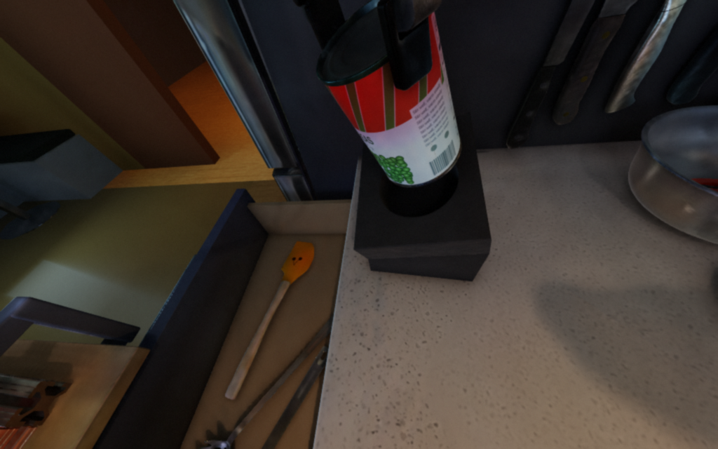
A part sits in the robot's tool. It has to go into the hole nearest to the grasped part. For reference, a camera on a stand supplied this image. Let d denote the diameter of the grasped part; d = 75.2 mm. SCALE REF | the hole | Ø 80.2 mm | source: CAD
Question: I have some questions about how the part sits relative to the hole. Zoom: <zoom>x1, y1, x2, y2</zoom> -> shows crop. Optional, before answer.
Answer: <zoom>300, 0, 620, 320</zoom>
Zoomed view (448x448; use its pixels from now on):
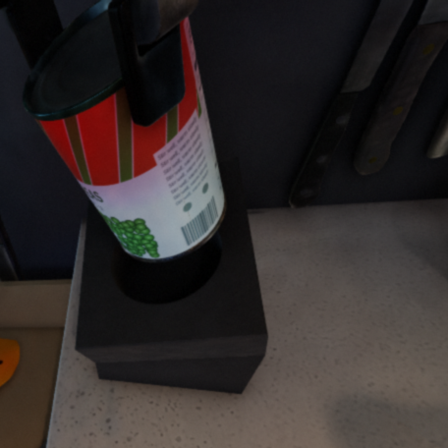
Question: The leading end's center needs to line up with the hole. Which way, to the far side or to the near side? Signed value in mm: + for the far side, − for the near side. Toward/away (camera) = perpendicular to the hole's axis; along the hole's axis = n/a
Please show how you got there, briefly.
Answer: Leading end at [167, 216], hole at [162, 254]
Gap along the axis ≈ 17.5 mm
Pushed straight in, it lands at [172, 231]
Its miss has a component of 17.3 px to the far side
Scale that way ≈ 1.08 px/mm
Offset = 17.3 / 1.08 = 16.0 mm
Answer: -16.0
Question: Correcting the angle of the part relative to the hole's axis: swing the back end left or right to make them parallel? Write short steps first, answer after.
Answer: Leading end at [167, 216]
50 mm back along its center line: [143, 160]
If it were straight, that would be at [149, 159]
The difference has a component of 5.7 px left
At about 1.87 px/mm, that's 5.7 / 1.87 = 3.0 mm
Its back end leans asin(3.0 / 50) = 3° that way, so its leading end points right
Answer: right
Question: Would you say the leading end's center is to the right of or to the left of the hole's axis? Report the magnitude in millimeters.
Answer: 12.3 mm right
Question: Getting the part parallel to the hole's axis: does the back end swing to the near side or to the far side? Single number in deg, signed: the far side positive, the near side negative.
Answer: -2
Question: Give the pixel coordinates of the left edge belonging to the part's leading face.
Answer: [118, 239]
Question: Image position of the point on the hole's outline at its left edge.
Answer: [111, 274]
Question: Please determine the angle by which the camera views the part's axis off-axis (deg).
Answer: 43
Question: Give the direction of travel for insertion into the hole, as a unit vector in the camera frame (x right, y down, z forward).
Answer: [0.43, 0.39, 0.81]
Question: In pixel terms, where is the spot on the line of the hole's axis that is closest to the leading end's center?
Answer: [156, 240]
